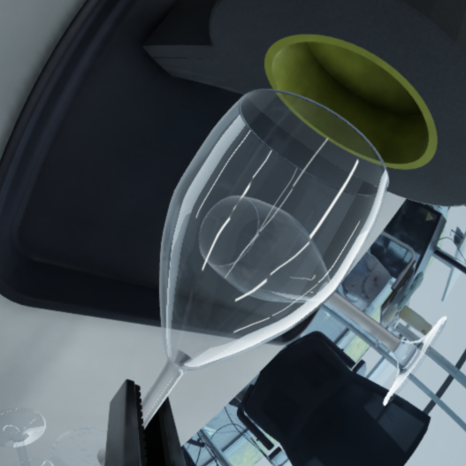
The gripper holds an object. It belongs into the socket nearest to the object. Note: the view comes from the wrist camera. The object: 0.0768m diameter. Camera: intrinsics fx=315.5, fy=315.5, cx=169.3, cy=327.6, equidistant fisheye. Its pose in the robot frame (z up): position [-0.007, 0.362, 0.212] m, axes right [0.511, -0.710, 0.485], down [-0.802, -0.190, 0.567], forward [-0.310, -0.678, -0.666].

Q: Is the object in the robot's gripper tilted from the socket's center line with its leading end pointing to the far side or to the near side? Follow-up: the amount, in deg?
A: 0°
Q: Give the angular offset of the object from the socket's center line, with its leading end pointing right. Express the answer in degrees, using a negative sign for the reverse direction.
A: -1
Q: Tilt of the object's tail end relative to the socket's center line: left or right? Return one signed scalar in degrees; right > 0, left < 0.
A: 1
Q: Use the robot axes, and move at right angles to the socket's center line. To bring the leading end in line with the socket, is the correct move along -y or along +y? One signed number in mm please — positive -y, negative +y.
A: 4
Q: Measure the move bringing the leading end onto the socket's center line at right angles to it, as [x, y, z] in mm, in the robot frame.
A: [0.0, -3.8, 2.9]
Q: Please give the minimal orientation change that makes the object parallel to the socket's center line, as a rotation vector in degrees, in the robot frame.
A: [0, -1, 0]
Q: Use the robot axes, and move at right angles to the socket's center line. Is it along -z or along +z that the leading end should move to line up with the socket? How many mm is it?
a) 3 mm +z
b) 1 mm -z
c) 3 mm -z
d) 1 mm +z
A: a
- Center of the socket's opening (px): (347, 107)
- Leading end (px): (312, 145)
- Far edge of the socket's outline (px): (329, 137)
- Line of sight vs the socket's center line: 57°
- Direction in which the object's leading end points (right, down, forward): [0.50, -0.81, -0.30]
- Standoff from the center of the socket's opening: 28 mm
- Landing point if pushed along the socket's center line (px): (339, 101)
